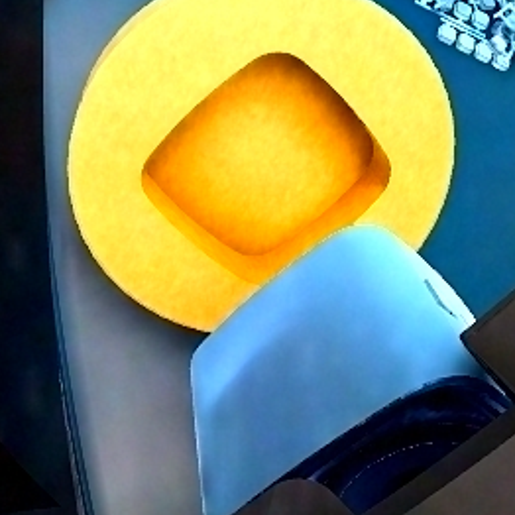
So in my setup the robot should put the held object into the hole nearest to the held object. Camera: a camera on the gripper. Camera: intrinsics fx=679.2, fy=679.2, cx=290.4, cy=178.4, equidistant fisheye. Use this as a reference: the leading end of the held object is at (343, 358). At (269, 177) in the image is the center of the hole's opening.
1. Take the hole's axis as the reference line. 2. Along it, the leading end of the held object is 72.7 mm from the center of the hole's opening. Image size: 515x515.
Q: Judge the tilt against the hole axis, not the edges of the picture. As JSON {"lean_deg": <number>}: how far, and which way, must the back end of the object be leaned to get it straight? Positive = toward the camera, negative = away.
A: {"lean_deg": -2}

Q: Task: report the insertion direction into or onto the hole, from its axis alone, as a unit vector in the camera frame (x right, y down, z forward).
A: [-0.20, -0.42, 0.89]

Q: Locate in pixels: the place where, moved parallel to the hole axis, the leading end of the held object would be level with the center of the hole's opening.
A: (293, 237)

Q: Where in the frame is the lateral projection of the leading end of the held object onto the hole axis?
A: (316, 289)

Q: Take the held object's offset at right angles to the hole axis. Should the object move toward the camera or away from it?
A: toward

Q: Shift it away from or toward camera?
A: Toward

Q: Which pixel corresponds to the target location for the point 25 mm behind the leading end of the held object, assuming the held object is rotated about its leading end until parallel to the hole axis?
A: (368, 416)

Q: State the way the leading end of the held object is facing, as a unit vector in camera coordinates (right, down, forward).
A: [-0.17, -0.39, 0.90]
